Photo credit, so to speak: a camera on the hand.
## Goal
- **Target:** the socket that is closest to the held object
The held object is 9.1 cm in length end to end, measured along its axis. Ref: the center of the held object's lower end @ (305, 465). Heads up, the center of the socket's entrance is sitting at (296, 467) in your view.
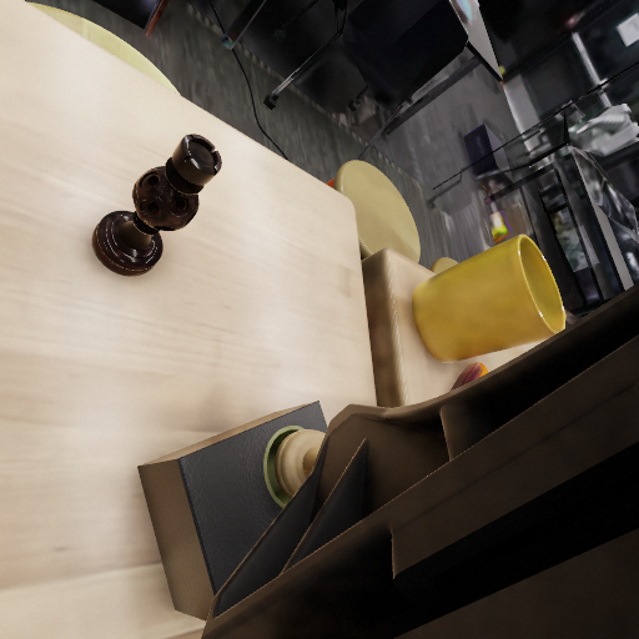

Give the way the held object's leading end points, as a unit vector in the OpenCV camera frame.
[-0.46, 0.32, 0.83]
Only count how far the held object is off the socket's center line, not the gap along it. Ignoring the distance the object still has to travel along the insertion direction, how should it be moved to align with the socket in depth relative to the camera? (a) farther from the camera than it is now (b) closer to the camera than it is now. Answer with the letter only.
b
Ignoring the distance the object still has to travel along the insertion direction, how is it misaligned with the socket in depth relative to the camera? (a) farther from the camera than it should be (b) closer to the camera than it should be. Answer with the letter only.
a
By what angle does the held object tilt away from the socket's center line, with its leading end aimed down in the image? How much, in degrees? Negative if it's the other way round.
-1
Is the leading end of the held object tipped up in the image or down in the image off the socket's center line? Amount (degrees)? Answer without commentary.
Up, 1 deg
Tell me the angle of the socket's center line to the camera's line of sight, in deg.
40 deg
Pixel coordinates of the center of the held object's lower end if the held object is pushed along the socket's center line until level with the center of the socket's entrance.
(298, 466)
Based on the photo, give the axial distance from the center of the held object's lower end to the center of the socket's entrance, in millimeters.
4.4 mm
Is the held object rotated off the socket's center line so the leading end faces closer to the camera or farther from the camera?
Farther
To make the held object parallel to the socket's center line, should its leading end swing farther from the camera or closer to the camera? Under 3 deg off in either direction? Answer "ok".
Closer
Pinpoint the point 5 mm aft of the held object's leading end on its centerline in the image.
(310, 465)
